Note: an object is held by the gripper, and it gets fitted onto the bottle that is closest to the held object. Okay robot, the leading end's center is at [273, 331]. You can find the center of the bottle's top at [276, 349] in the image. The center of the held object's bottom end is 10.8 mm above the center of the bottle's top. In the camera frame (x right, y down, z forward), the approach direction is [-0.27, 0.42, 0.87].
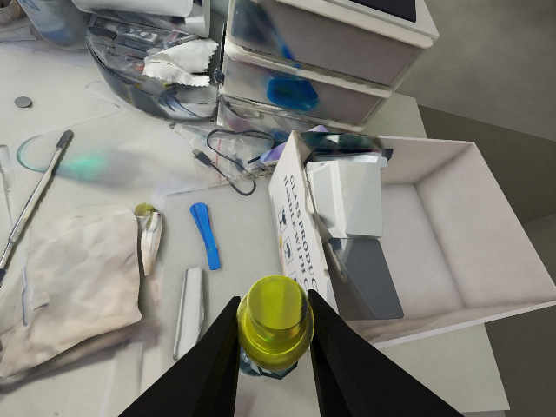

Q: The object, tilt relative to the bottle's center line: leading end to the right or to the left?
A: Right

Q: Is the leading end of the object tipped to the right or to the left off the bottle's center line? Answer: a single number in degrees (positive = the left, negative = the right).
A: -13

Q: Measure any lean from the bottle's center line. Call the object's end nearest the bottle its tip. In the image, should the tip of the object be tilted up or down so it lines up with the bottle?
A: up

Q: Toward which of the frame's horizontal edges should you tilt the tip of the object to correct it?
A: Toward the top edge

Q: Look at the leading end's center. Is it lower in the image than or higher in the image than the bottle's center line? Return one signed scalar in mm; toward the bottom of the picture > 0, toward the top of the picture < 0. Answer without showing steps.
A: -7

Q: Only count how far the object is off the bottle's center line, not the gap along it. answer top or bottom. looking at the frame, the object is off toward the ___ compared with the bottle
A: top

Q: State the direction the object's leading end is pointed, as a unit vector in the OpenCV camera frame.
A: [-0.03, 0.56, 0.83]

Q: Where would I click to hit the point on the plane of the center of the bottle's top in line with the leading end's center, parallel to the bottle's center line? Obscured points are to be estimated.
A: [267, 331]

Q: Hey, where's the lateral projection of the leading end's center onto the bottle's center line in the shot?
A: [283, 351]
